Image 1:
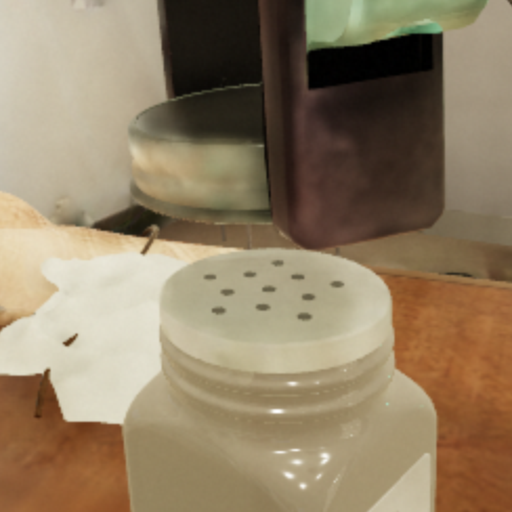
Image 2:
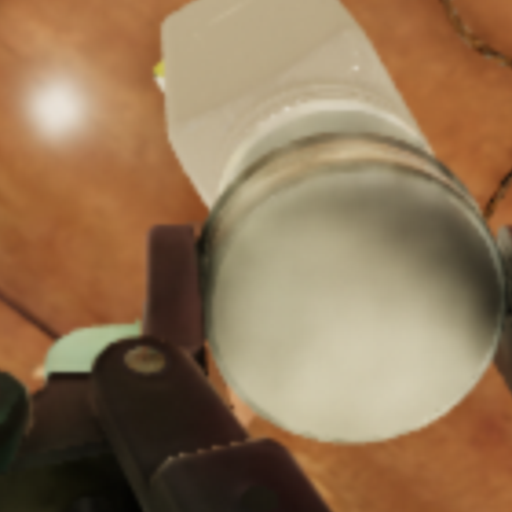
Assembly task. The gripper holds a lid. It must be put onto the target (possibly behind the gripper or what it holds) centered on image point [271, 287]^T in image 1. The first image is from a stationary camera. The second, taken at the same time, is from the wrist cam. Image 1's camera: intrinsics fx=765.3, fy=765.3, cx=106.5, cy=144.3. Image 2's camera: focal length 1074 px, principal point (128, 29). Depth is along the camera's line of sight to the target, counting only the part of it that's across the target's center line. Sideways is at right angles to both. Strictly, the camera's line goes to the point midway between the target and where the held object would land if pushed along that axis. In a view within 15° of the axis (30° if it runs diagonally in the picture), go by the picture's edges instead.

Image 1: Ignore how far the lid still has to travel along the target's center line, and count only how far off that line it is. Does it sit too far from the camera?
No.

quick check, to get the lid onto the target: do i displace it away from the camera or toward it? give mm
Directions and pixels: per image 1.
away from the camera, 3 mm

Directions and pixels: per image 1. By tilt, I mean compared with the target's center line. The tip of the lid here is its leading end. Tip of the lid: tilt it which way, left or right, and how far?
2° to the left

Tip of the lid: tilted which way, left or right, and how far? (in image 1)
2° to the right

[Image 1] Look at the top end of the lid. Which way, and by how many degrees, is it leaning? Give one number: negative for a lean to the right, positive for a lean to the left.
+2°
